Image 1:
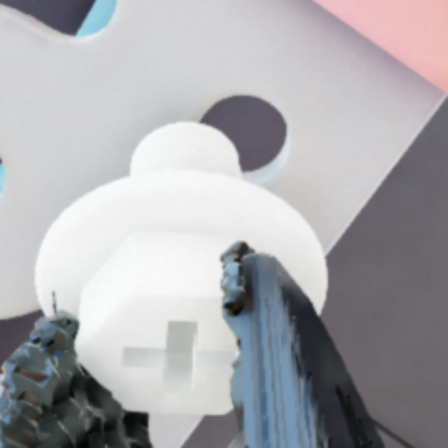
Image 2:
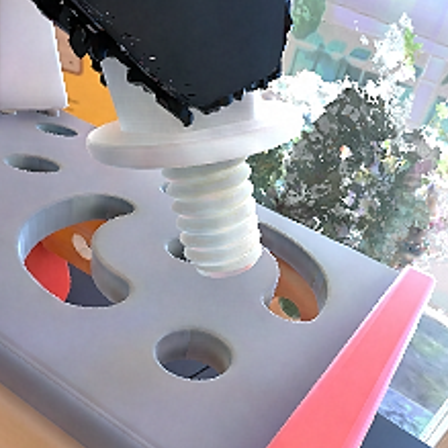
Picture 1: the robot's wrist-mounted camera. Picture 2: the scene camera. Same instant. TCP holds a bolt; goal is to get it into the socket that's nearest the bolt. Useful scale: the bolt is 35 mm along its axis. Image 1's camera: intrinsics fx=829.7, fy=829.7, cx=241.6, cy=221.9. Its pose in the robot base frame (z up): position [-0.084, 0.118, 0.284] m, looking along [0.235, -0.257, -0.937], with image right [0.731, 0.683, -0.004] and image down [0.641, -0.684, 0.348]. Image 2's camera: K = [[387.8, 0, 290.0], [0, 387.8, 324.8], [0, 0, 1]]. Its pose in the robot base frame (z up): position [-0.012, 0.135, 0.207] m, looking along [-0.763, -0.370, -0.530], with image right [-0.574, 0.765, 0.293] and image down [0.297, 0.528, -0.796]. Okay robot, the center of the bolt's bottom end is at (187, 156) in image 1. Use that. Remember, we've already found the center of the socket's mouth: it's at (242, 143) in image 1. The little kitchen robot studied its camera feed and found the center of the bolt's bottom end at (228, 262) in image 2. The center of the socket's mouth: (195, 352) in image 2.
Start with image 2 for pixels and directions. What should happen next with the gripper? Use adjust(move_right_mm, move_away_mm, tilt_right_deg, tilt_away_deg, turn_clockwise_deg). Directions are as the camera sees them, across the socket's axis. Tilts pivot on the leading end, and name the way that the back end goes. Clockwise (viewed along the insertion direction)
adjust(-2.5, -7.7, 22, 3, 0)
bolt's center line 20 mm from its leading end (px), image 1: (185, 257)
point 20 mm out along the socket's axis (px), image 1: (242, 180)
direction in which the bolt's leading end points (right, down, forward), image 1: [-0.03, -0.68, 0.74]
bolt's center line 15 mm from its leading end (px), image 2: (212, 187)
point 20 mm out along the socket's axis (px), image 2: (213, 267)
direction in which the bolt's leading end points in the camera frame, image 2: [0.08, 0.79, 0.61]
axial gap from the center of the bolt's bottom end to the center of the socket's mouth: 18.1 mm
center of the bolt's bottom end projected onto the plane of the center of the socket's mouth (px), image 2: (211, 333)
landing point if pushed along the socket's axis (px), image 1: (195, 125)
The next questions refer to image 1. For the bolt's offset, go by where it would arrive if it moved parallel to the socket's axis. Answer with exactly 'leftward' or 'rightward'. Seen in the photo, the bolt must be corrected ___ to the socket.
rightward
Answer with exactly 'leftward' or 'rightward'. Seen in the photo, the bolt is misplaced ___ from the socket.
leftward
